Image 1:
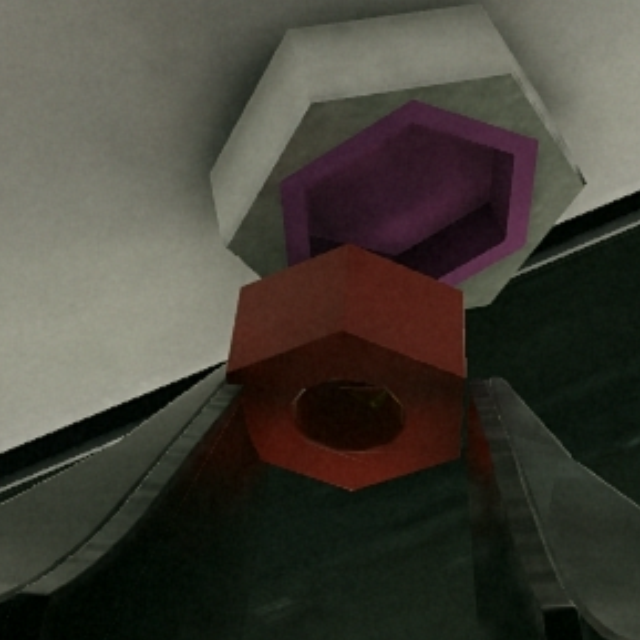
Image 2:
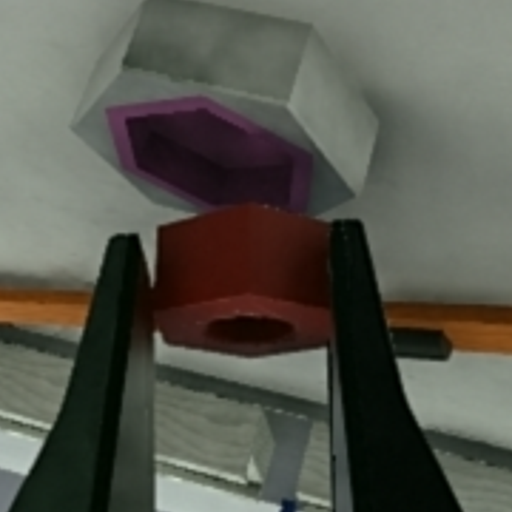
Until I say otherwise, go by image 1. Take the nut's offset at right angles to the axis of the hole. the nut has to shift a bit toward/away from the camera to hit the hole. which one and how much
toward, 2 mm

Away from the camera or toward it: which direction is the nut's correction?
Toward the camera.

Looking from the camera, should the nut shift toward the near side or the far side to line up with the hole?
Near side

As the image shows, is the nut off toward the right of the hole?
No

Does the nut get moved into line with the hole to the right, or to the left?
right

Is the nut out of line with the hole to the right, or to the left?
left

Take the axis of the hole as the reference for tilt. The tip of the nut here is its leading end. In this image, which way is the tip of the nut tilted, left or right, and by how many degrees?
Right, 14 degrees

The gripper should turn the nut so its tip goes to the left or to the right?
So the tip goes to the left.

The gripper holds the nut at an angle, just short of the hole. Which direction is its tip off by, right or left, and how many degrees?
Right, 14 degrees

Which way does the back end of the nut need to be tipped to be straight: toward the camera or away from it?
The back end needs to be tipped away from the camera.
